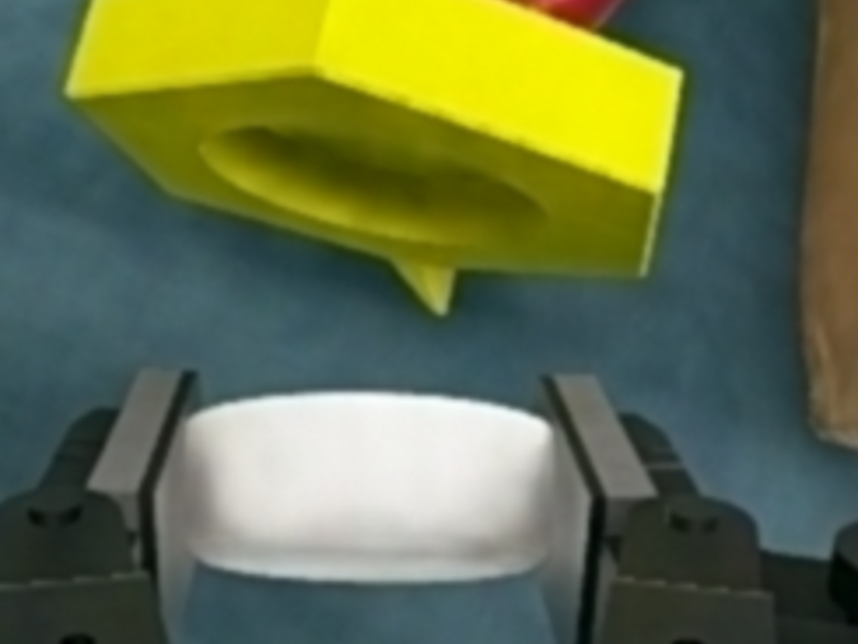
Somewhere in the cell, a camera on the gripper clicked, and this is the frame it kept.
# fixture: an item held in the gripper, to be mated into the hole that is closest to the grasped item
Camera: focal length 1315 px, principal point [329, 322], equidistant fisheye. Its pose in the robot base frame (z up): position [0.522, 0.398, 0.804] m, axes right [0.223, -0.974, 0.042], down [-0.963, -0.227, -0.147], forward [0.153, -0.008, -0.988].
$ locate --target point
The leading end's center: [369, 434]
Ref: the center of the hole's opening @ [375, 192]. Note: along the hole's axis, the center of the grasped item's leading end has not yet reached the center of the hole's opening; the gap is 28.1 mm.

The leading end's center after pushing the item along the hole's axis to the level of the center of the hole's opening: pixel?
[422, 196]
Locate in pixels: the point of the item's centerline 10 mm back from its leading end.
[367, 523]
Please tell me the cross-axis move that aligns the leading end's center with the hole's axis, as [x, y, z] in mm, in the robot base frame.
[0.0, 5.4, -3.2]
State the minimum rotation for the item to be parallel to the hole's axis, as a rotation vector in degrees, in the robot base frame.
[0, -8, -11]
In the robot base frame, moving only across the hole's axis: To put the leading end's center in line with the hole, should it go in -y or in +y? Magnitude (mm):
5.4 mm +y
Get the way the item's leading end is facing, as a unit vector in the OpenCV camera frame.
[0.03, -0.96, 0.28]
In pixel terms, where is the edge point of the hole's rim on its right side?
[548, 231]
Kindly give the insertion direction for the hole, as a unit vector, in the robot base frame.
[1.00, 0.00, 0.00]
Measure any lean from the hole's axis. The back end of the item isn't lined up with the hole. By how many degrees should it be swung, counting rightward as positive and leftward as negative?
-11°
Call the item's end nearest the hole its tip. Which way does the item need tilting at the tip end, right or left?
Right
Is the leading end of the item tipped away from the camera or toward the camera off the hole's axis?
away
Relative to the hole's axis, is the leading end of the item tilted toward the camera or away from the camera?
away
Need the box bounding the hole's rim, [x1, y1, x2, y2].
[201, 126, 551, 246]
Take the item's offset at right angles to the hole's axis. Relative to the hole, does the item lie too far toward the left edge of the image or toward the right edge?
It lies too far toward the right edge.
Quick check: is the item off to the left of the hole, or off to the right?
It's off to the right.
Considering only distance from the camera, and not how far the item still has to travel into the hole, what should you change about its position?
Move it farther from the camera
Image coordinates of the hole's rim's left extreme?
[201, 154]
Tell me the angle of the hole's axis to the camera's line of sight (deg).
75
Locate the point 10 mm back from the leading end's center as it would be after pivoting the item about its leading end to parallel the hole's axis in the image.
[349, 521]
